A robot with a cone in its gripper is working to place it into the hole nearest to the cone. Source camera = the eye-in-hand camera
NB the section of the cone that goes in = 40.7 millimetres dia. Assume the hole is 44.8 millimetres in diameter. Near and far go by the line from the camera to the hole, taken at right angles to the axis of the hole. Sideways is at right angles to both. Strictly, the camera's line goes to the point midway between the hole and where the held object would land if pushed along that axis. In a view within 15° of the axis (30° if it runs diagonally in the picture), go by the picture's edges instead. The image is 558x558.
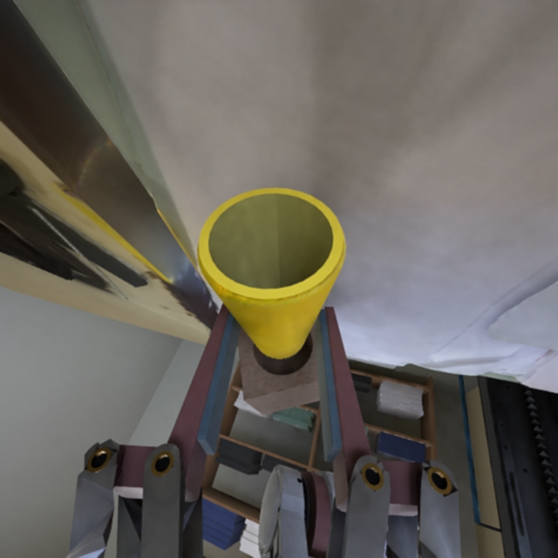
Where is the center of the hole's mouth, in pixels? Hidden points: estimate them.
(282, 344)

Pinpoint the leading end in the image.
(280, 338)

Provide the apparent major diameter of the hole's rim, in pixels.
61 px

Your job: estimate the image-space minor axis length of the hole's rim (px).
56 px

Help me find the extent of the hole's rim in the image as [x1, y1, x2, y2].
[253, 317, 312, 374]

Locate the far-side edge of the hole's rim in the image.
(272, 319)

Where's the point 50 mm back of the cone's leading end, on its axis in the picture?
(277, 309)

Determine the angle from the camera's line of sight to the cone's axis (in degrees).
18°

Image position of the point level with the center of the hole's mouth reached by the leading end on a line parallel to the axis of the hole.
(281, 341)

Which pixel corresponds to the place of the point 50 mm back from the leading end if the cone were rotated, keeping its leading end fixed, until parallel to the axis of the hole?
(266, 302)

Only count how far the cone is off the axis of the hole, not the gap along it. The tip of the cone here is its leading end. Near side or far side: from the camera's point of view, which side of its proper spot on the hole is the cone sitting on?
Far side

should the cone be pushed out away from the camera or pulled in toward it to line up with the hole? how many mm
pulled in toward the camera, 2.5 mm

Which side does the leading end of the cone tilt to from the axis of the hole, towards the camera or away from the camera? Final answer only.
away

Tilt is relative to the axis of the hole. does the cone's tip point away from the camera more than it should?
yes
